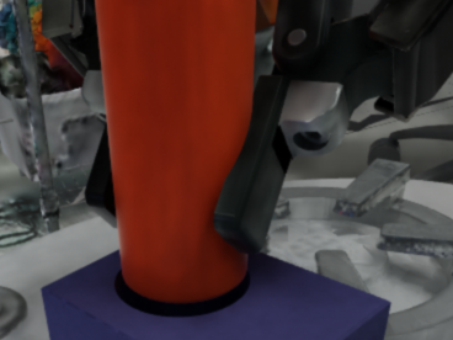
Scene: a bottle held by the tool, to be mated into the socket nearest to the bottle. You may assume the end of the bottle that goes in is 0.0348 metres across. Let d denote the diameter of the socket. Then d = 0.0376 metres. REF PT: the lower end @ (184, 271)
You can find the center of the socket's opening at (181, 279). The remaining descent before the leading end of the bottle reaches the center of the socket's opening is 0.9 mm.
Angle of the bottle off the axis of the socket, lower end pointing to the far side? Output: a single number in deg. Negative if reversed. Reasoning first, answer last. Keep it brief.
Lower end at (184, 271)
50 mm back along its center line: (177, 85)
If it were straight, that would be at (179, 84)
The difference has a component of 0.2 px to the near side
At about 1.16 px/mm, that's 0.2 / 1.16 = 0.2 mm
Its rear end leans asin(0.2 / 50) = 0° that way
Final answer: 0
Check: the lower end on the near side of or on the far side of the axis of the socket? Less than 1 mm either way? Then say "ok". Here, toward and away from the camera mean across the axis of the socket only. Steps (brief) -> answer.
Lower end at (184, 271), socket at (181, 279)
Gap along the axis ≈ 0.9 mm
Pushed straight in, it lands at (184, 274)
Its miss has a component of 4.7 px to the far side
Scale that way ≈ 1.82 px/mm
Offset = 4.7 / 1.82 = 2.6 mm
Final answer: Far side
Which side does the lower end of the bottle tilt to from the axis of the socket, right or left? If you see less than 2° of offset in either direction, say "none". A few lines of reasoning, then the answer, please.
Lower end at (184, 271)
50 mm back along its center line: (177, 85)
If it were straight, that would be at (179, 84)
The difference has a component of 1.4 px left
At about 4.3 px/mm, that's 1.4 / 4.3 = 0.3 mm
Its rear end leans asin(0.3 / 50) = 0° that way
Final answer: none
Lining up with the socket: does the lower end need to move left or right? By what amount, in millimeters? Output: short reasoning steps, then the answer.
Lower end at (184, 271), socket at (181, 279)
Gap along the axis ≈ 0.9 mm
Pushed straight in, it lands at (184, 274)
Its miss has a component of 2.7 px right
Scale that way ≈ 3.59 px/mm
Offset = 2.7 / 3.59 = 0.8 mm
Final answer: Left, 0.8 mm
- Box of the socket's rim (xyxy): [114, 247, 249, 316]
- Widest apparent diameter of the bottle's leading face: 124 px
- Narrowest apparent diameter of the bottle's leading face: 63 px
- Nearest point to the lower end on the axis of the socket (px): (181, 276)
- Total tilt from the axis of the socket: 0°
